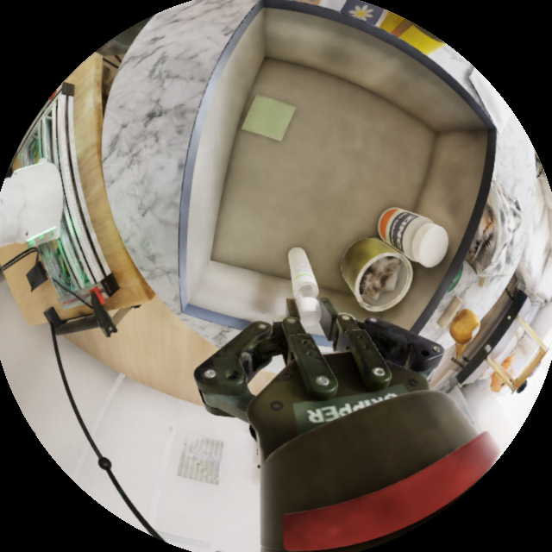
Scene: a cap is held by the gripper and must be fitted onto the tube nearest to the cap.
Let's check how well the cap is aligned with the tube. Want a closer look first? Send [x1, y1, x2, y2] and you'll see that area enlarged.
[250, 270, 350, 370]
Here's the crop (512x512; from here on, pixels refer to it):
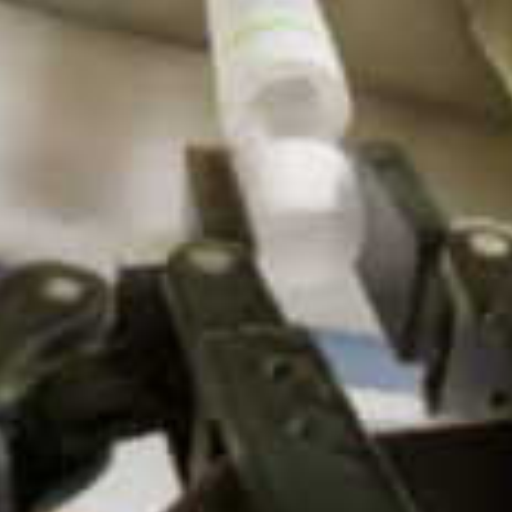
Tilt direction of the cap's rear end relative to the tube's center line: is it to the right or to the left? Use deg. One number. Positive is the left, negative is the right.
+3
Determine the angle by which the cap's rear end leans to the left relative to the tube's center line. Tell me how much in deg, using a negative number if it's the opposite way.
+3
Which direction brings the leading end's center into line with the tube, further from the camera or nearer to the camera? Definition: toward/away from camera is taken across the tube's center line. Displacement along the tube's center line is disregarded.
Nearer
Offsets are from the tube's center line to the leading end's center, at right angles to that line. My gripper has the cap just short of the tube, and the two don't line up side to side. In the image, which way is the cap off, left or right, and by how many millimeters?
Left, 3.1 mm
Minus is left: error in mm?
-3.1 mm
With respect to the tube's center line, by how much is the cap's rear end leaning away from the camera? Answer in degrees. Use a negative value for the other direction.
+13
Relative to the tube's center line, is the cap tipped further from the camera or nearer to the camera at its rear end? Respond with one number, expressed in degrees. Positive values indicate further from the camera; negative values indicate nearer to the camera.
+13
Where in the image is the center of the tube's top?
(286, 114)
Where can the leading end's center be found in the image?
(285, 185)
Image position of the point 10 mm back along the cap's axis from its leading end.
(292, 231)
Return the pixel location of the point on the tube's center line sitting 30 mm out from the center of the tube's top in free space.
(312, 214)
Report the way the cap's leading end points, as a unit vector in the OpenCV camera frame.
[-0.01, -0.65, 0.76]
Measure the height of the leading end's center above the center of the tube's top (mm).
15.0 mm
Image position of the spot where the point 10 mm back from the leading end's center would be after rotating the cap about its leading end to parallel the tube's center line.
(293, 221)
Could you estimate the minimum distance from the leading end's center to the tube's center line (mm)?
5.5 mm
